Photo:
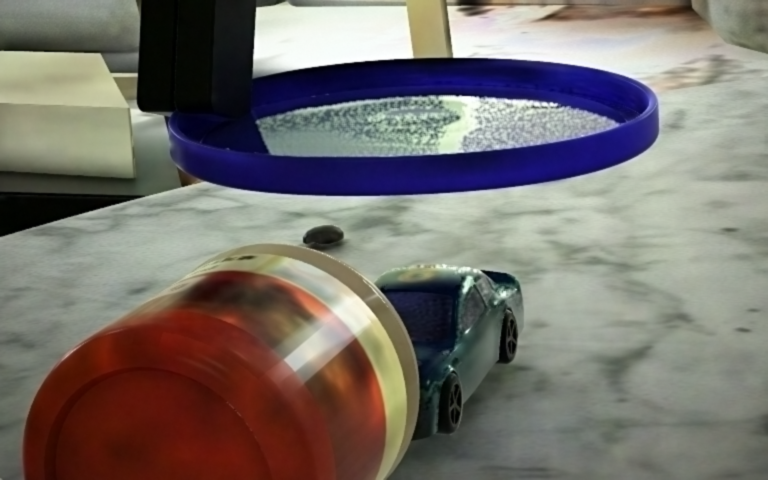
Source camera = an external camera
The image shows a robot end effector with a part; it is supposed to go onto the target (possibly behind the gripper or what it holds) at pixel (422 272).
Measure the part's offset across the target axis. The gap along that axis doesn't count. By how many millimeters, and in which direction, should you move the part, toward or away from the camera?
2 mm toward the camera

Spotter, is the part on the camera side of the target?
No
